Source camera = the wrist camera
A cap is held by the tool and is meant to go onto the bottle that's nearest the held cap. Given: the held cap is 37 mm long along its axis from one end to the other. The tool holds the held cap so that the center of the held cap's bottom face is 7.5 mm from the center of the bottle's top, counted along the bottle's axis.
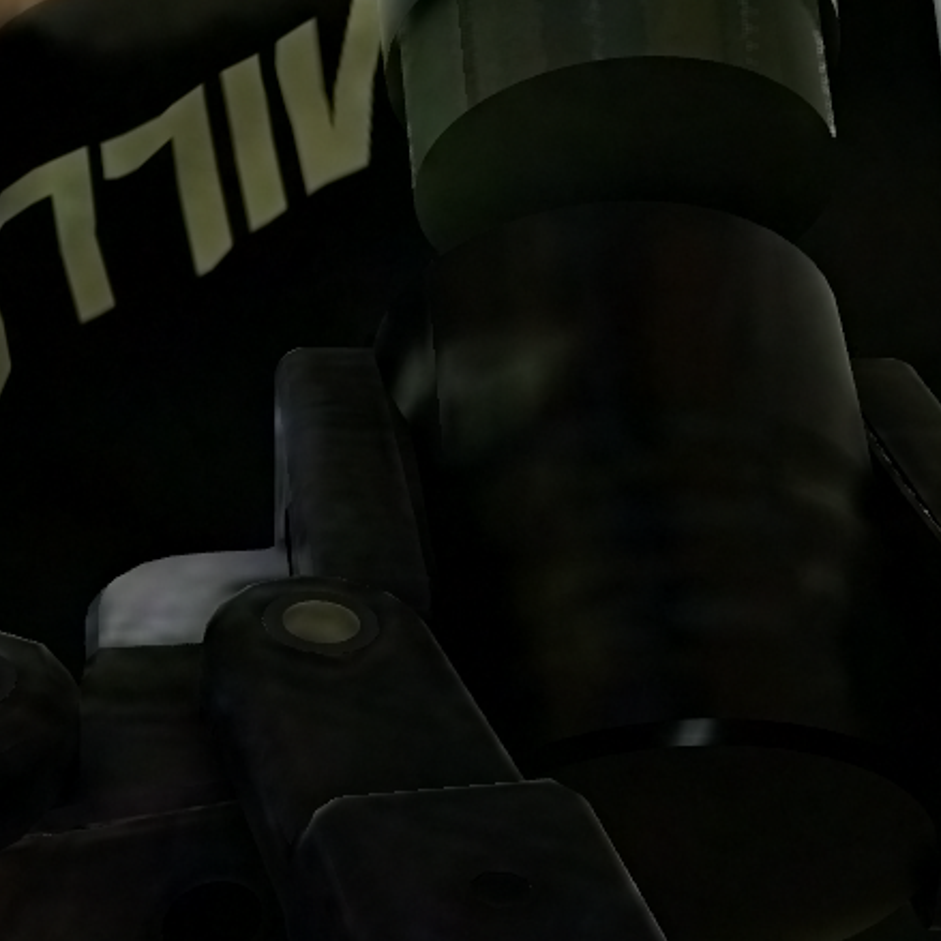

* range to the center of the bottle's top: 16.3 cm
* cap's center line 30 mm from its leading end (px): (659, 755)
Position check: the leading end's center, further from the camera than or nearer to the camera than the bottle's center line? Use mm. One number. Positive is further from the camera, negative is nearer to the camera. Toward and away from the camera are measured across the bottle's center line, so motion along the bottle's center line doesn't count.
8
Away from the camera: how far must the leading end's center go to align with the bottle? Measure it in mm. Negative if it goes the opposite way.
-8
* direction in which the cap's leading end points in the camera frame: [0.01, -0.76, 0.65]
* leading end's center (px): (602, 354)
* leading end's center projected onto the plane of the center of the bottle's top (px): (593, 262)
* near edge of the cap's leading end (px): (584, 203)
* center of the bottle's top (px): (624, 189)
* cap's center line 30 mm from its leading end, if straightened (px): (645, 777)
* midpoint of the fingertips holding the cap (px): (583, 478)
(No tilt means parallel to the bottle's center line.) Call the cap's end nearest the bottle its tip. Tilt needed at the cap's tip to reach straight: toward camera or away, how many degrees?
Toward, 5.4°
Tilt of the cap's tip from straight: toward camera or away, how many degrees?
Away, 5.4°
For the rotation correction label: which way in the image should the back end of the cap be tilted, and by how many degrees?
Left, 1.9°
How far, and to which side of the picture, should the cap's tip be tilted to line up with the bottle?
1.9° to the right
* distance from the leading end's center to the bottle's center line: 8 mm
